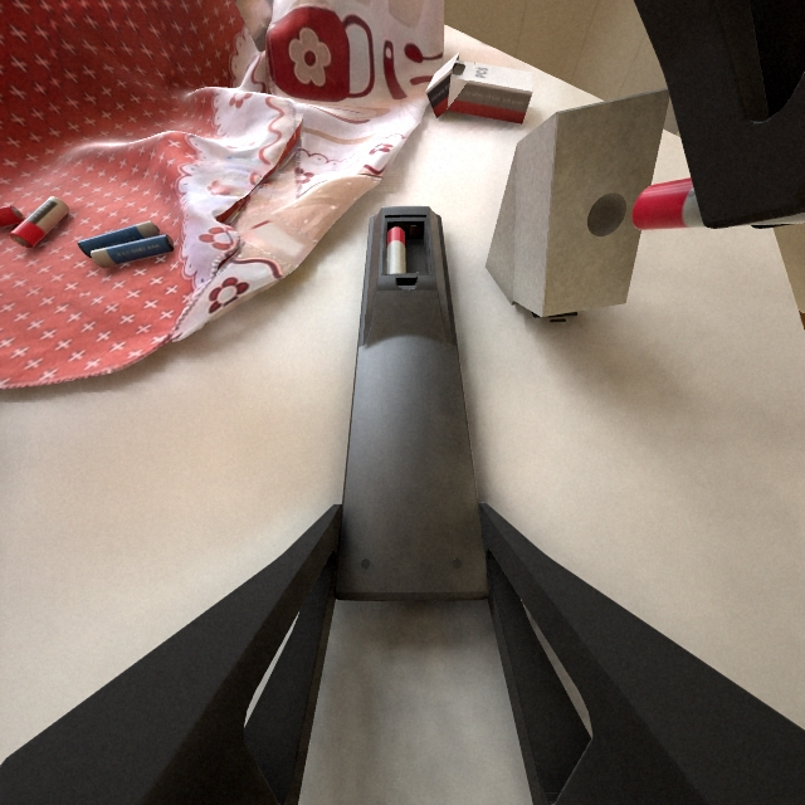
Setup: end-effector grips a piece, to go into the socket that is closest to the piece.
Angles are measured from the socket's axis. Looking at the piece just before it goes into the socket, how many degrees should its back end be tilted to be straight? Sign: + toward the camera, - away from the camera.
+11°

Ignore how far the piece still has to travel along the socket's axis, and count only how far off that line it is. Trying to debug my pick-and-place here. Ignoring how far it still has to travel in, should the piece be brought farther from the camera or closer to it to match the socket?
Farther

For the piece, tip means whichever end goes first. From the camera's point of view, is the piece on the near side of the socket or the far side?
The near side.

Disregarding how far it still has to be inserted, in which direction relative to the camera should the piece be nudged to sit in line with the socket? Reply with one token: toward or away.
away
